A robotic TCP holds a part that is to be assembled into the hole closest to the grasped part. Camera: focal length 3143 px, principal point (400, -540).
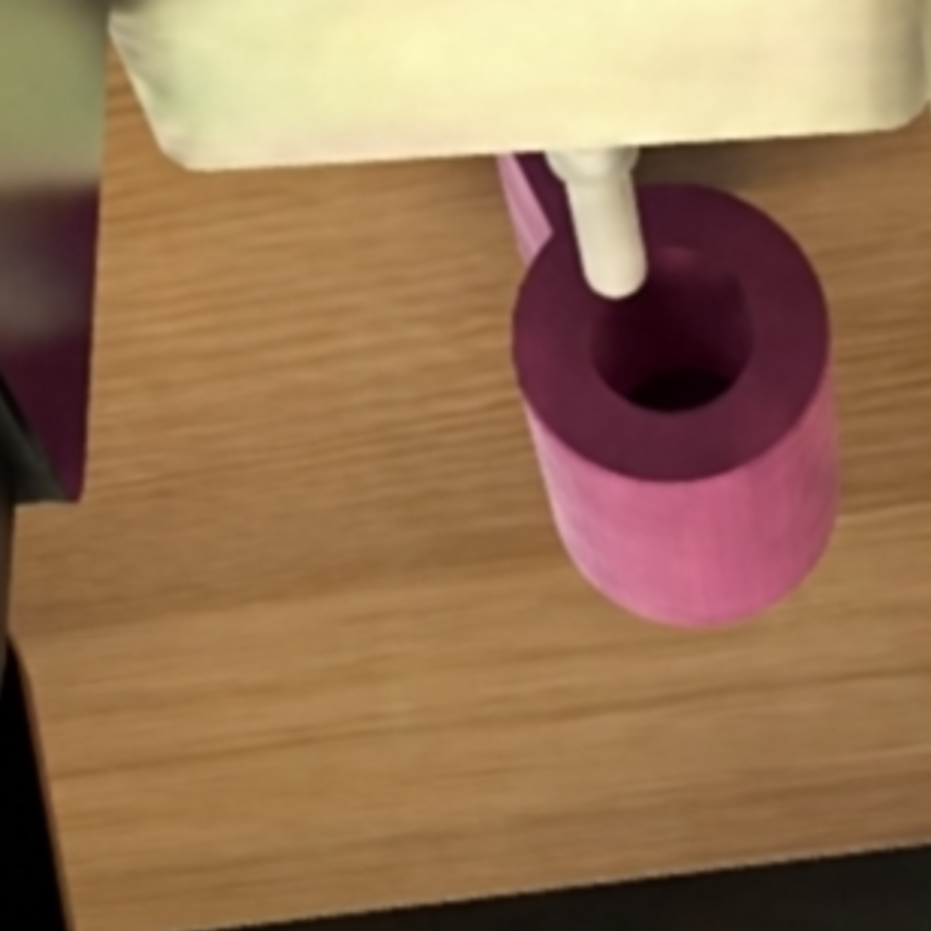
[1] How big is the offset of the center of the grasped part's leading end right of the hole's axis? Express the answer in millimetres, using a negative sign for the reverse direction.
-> -2.5

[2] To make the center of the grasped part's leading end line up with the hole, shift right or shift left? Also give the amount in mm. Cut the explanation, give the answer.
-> 2.5 mm right

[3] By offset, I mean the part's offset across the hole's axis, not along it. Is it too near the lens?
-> No

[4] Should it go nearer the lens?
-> Yes

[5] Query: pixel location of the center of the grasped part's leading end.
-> (615, 267)

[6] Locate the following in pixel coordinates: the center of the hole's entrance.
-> (669, 328)

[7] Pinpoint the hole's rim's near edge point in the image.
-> (684, 410)

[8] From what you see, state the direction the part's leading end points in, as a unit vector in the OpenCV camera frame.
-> [0.13, 0.61, 0.79]

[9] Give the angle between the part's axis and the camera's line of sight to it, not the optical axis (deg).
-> 23

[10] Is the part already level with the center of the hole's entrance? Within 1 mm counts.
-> No

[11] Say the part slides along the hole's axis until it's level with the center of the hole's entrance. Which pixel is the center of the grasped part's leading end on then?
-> (621, 299)

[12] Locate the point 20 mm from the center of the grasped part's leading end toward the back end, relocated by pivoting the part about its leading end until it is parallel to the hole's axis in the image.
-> (586, 119)

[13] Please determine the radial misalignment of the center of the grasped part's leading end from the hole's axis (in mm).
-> 3.4
